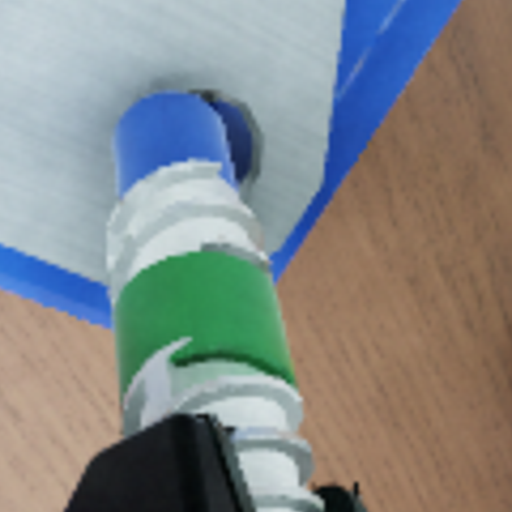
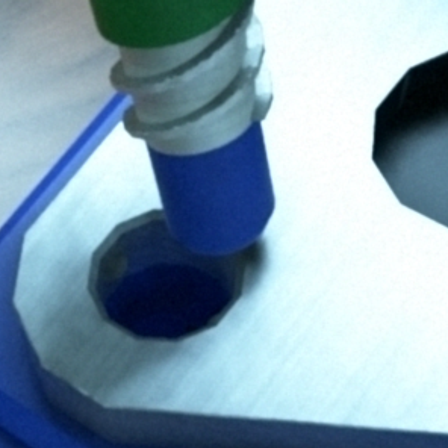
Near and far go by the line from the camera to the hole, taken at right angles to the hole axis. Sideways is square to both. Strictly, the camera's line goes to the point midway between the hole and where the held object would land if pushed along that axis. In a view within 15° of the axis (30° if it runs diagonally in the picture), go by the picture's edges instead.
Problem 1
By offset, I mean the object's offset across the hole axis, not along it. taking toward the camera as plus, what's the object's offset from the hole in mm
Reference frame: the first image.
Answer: +10 mm
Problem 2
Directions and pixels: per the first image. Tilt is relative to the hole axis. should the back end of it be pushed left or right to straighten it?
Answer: right
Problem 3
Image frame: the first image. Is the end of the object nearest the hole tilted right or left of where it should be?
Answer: right
